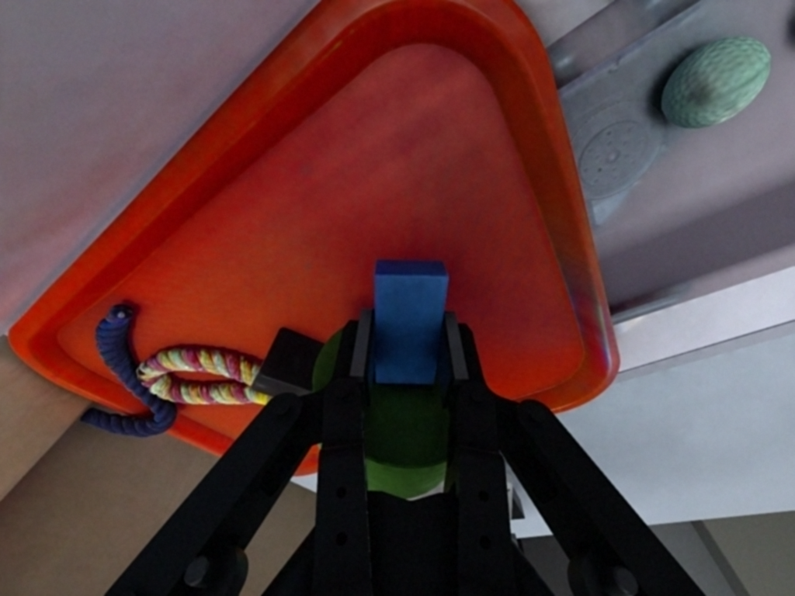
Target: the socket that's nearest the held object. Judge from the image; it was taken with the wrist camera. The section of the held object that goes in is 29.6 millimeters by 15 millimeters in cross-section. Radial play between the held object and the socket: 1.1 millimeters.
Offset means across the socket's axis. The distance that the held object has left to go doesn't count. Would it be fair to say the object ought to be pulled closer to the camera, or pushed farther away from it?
pushed
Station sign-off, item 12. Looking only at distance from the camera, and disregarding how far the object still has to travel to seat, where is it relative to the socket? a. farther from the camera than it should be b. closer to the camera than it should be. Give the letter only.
b
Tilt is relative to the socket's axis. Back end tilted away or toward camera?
away
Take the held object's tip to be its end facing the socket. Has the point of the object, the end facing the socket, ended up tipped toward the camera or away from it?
Toward the camera
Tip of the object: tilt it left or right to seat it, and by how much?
Left by 10°
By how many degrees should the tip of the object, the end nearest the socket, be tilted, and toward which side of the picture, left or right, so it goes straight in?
10° to the left
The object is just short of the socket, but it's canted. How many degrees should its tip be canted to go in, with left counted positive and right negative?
+10°
